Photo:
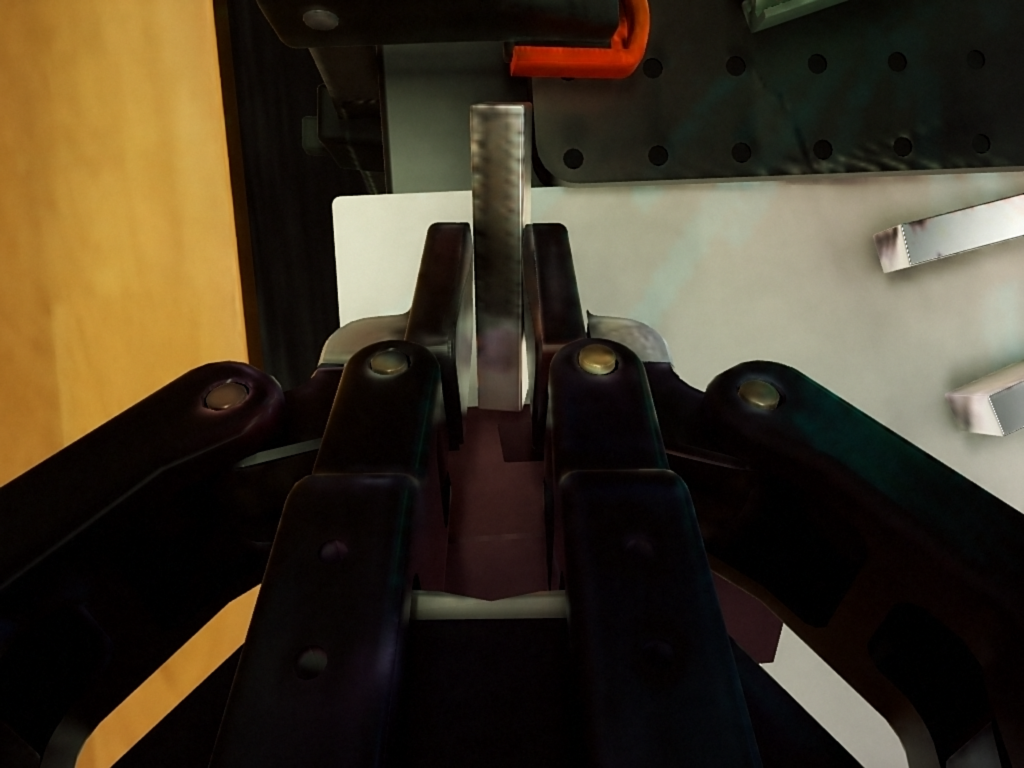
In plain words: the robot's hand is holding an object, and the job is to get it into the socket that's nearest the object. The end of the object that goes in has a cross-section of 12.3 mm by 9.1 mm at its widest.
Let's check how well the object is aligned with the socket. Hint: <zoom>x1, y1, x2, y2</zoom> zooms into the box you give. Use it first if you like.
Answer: <zoom>360, 160, 760, 560</zoom>
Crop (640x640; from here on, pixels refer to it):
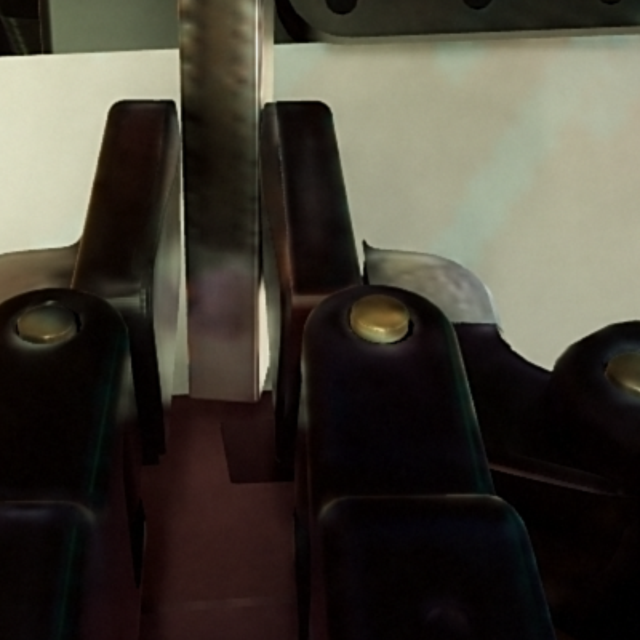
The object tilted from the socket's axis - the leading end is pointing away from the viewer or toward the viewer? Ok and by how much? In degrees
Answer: 0°
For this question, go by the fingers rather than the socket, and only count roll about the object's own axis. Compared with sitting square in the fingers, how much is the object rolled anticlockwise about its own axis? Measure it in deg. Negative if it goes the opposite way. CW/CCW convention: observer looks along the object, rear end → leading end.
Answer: -8
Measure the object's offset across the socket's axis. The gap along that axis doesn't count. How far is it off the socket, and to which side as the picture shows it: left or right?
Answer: 5.6 mm to the left
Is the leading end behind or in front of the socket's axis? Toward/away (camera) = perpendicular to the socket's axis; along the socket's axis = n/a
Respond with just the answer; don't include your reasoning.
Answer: behind
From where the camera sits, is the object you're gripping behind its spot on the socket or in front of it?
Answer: Behind
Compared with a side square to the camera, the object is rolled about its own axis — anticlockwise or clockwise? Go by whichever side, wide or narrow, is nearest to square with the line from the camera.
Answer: clockwise
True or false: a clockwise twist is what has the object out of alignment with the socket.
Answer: True
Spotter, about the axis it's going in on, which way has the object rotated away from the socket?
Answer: Clockwise
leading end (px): (229, 383)
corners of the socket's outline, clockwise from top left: (219, 421), (309, 416), (331, 479), (230, 485)
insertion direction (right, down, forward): [0.00, 0.90, 0.44]
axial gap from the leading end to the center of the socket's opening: 4.9 mm
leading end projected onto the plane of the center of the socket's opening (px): (229, 416)
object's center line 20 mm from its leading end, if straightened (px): (229, 239)
